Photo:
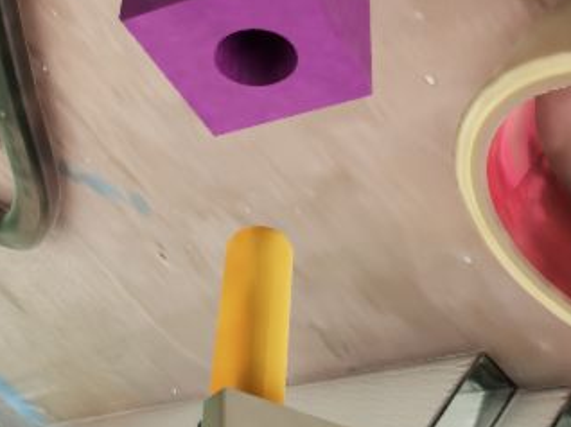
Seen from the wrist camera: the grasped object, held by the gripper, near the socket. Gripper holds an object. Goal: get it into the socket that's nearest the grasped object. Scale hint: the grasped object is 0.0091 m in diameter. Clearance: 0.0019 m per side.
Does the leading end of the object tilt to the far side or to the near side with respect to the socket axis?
Far side
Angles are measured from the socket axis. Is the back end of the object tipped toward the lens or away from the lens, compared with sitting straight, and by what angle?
Toward the lens, 6°
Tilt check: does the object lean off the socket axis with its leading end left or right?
Right
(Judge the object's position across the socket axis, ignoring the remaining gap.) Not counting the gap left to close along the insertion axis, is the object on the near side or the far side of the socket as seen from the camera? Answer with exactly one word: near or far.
far
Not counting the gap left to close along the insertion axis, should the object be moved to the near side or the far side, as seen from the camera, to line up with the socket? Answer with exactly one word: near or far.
near
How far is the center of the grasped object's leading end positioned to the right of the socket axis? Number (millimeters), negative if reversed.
2.0
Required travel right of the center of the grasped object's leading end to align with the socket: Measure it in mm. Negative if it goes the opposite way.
-2.0
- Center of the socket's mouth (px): (255, 58)
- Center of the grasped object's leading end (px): (260, 235)
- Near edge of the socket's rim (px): (256, 28)
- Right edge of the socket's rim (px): (298, 60)
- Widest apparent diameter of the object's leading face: 58 px
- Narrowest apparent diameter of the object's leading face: 35 px
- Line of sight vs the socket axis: 48°
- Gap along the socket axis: 29.7 mm
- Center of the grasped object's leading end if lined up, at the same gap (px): (246, 222)
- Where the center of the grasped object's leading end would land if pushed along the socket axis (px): (268, 72)
